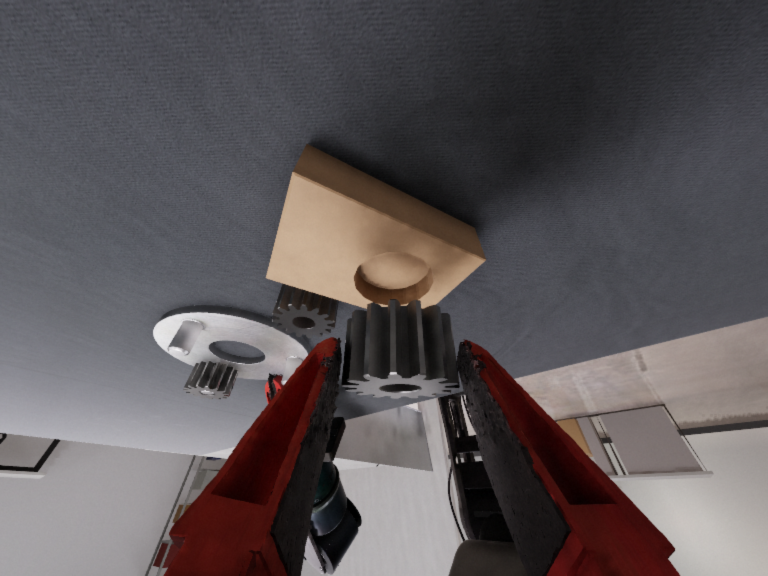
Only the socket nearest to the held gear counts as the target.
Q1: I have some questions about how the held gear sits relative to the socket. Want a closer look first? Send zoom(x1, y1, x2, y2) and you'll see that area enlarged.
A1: zoom(230, 160, 510, 440)
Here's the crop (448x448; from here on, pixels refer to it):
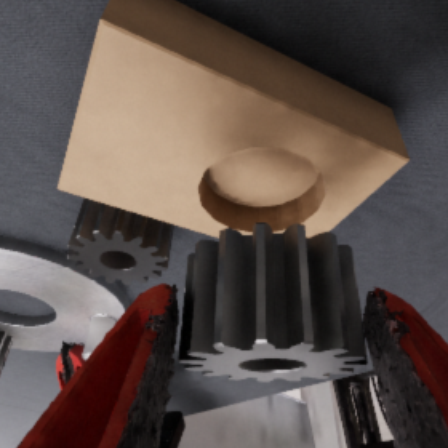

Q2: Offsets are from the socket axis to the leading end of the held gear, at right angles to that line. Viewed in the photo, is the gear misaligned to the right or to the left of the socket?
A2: Right

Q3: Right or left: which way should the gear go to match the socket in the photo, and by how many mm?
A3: Left, 2 mm

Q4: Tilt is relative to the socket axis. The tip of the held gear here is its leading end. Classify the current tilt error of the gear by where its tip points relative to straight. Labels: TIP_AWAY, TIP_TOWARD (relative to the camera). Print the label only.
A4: TIP_TOWARD

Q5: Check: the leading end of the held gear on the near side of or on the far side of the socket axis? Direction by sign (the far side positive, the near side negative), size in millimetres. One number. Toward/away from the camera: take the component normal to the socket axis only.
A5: -15

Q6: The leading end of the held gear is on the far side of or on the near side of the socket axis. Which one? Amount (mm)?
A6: 15 mm to the near side
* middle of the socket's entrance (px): (261, 195)
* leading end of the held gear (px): (270, 262)
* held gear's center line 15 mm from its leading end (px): (271, 319)
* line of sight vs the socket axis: 48 degrees
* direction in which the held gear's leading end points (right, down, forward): [0.01, -0.84, 0.53]
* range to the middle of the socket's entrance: 14.2 cm
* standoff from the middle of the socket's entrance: 37 mm
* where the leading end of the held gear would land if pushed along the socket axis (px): (266, 163)
